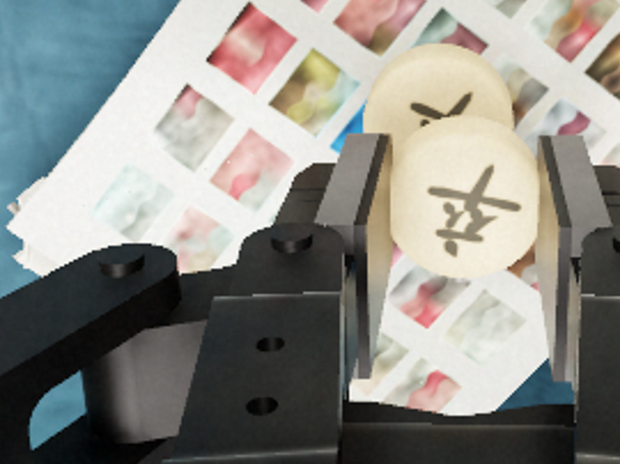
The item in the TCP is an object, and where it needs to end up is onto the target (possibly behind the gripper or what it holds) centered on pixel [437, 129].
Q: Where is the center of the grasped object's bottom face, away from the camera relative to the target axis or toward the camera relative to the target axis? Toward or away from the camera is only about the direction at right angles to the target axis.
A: away
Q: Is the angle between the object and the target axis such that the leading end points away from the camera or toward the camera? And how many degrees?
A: toward, 1°
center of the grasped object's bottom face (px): x=464, y=184
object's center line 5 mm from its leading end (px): x=464, y=197
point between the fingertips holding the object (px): x=464, y=208
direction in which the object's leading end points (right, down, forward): [0.03, -0.34, 0.94]
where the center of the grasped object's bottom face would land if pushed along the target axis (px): x=464, y=174
